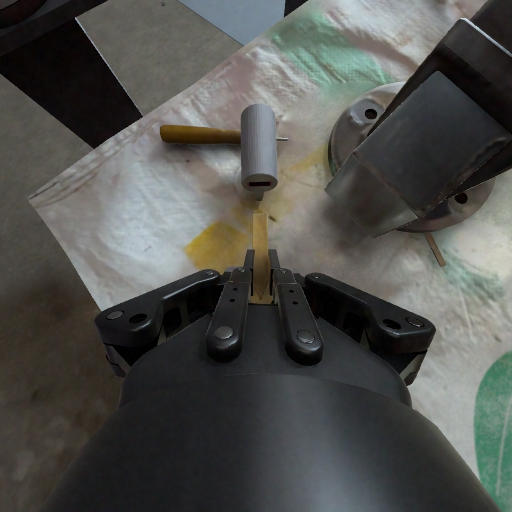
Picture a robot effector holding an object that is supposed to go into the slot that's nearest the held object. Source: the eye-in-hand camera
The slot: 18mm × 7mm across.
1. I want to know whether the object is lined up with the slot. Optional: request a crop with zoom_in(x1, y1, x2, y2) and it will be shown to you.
zoom_in(200, 160, 340, 300)
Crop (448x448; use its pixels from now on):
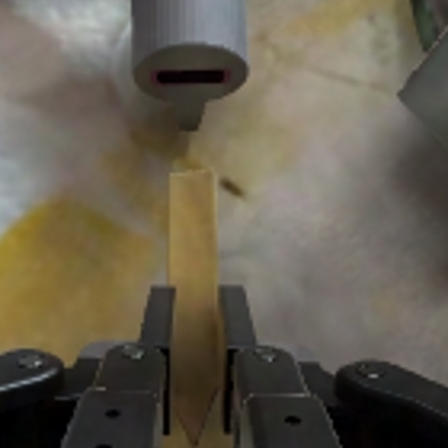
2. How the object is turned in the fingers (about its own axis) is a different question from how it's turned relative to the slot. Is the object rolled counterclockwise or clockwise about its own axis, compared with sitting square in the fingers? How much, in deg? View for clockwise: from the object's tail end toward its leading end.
Unclear from this view: probably between 8° clockwise and 20° counterclockwise. I'd look again from closer, or from another side.
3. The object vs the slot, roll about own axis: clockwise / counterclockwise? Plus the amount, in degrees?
Hard to tell from this view: probably between 11° counterclockwise and 39° counterclockwise. I'd look again from closer, or from another side.
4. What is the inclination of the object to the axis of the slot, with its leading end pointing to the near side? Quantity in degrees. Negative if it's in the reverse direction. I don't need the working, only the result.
-1
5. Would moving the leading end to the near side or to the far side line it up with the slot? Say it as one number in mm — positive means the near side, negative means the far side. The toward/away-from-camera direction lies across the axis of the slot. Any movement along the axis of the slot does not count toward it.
9.4
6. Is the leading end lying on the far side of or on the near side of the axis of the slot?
Far side
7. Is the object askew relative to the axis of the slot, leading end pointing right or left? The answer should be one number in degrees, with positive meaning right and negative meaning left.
1
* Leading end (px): (191,172)
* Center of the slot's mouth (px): (190,77)
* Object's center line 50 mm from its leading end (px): (193,351)
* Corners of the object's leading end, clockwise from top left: (166,172), (213,167), (216,171), (170,176)
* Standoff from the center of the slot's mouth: 23.0 mm
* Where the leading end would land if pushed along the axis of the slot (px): (189,94)
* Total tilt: 1°
